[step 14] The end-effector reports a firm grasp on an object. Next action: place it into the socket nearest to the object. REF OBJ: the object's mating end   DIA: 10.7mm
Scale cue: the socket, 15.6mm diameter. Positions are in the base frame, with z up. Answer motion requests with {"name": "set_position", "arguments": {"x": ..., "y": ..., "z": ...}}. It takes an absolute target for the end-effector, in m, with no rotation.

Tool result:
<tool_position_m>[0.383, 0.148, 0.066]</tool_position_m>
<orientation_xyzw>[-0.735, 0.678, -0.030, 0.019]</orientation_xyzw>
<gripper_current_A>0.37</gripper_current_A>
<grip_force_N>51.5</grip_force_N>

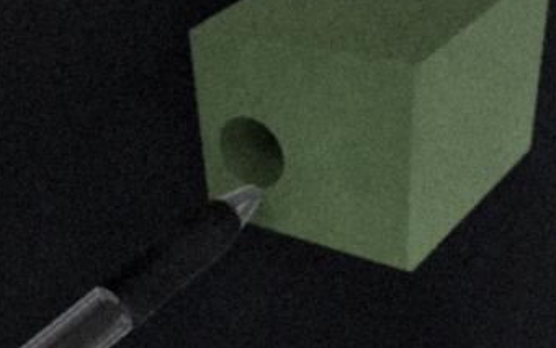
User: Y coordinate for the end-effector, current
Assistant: 0.148
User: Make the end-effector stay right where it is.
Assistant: {"name": "set_position", "arguments": {"x": 0.383, "y": 0.148, "z": 0.066}}
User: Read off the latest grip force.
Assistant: 51.5 N
